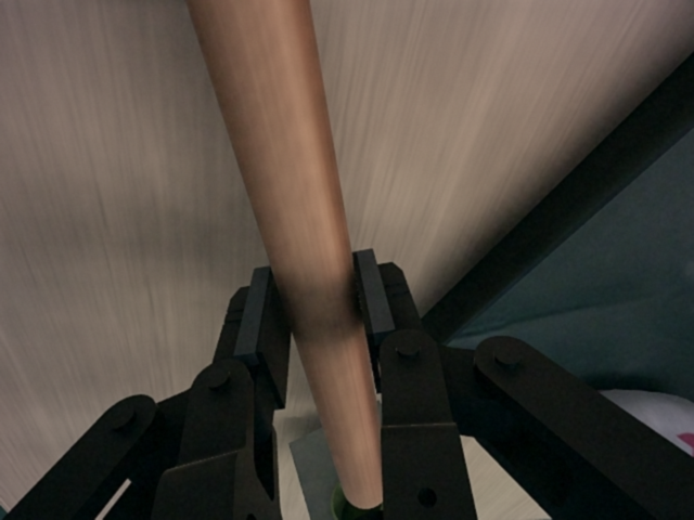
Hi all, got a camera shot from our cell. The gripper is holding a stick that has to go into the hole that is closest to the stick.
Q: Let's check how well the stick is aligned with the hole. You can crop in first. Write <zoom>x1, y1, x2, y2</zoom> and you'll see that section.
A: <zoom>300, 340, 480, 520</zoom>
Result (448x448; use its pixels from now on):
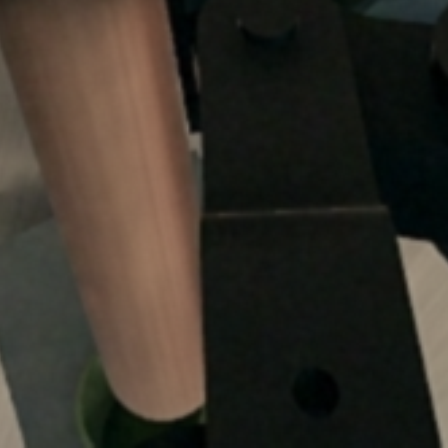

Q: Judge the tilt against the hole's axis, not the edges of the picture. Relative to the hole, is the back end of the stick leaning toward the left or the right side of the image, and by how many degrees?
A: Toward the right side, 2 degrees

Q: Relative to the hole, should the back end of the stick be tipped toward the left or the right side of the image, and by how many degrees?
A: Toward the left side, 2 degrees

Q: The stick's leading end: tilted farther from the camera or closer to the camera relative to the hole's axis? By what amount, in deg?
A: closer, 3°

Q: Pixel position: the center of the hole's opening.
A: [141, 399]

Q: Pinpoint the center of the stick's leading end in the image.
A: [164, 357]

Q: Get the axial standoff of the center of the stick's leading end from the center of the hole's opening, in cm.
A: 1.79 cm

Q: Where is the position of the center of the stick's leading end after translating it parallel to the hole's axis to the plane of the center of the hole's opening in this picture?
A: [175, 392]
